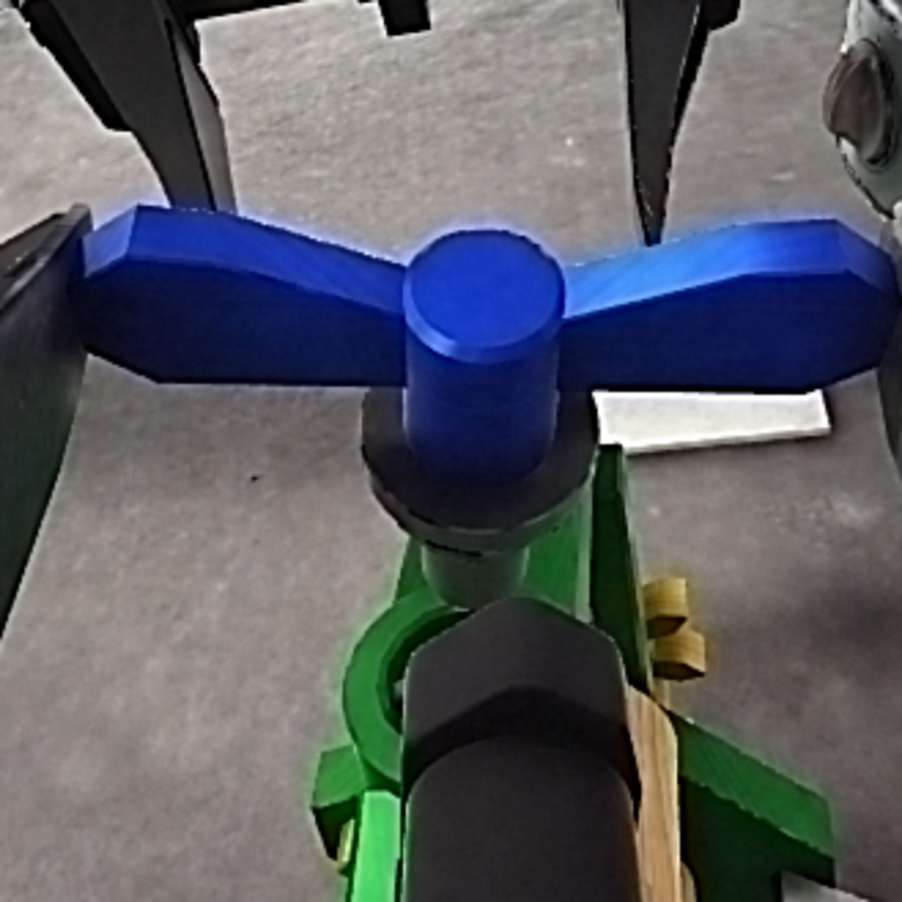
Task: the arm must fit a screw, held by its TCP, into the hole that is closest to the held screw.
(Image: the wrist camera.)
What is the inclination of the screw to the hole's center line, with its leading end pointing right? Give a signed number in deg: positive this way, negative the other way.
-6

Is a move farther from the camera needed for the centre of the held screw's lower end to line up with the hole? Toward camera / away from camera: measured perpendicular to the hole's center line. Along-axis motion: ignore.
no

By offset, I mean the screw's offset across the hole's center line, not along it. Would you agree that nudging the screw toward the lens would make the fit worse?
No

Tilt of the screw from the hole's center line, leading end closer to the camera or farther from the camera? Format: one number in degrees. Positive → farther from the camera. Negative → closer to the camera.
16

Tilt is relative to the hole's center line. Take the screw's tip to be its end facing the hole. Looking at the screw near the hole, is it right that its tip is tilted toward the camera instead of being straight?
No
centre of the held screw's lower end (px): (474, 566)
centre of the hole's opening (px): (465, 673)
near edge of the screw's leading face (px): (484, 615)
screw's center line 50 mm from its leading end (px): (484, 302)
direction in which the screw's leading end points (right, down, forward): [-0.02, 0.69, 0.72]
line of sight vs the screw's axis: 27°
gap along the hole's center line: 15.2 mm
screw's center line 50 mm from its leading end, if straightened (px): (398, 213)
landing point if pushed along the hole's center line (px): (492, 652)
